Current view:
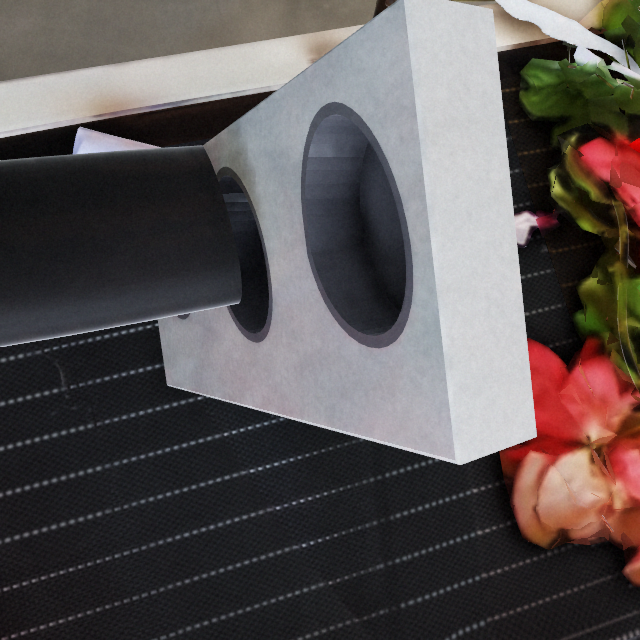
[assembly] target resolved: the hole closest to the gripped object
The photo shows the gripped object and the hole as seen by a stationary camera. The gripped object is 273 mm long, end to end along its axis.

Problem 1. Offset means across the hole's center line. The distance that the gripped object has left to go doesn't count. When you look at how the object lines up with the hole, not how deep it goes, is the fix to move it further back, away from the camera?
Yes

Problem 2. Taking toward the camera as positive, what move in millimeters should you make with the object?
-2 mm

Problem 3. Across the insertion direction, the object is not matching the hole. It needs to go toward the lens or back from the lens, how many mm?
Back from the lens, 2 mm.

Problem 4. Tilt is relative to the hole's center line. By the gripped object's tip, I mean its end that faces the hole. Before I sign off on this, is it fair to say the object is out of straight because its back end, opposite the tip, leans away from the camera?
Yes

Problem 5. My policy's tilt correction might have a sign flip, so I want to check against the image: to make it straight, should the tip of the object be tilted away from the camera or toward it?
The tip should be tilted away from the camera.

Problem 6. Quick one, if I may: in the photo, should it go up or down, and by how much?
Down, 8 mm

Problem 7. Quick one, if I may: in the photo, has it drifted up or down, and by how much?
Up, 8 mm

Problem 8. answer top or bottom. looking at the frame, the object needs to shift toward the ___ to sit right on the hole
bottom

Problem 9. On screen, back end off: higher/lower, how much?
Lower, 4°

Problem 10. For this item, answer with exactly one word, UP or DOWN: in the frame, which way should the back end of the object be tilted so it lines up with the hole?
UP

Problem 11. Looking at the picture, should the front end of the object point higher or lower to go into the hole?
lower
